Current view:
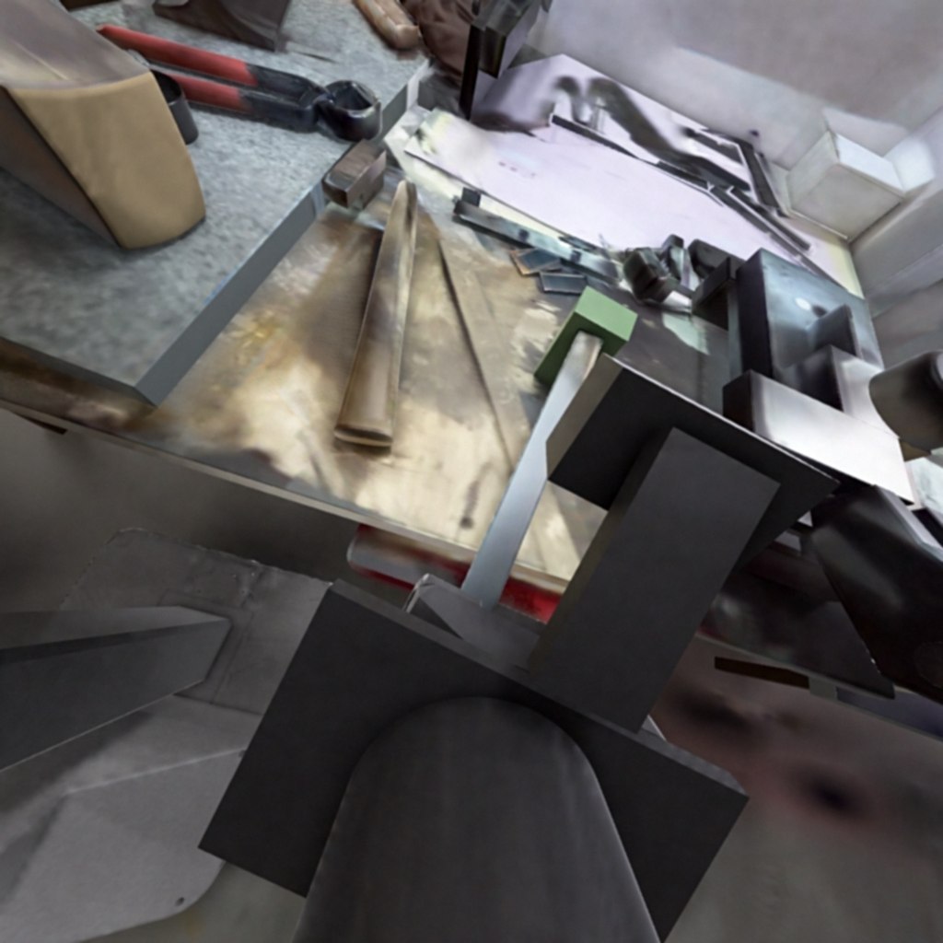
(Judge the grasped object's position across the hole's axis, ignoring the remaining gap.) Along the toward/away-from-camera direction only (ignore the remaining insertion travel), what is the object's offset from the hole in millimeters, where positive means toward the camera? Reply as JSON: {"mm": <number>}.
{"mm": 1.7}

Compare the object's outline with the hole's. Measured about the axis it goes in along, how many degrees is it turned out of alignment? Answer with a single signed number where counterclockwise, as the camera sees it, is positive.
+6.5 degrees

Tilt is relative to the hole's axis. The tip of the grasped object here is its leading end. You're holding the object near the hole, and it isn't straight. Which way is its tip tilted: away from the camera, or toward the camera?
toward
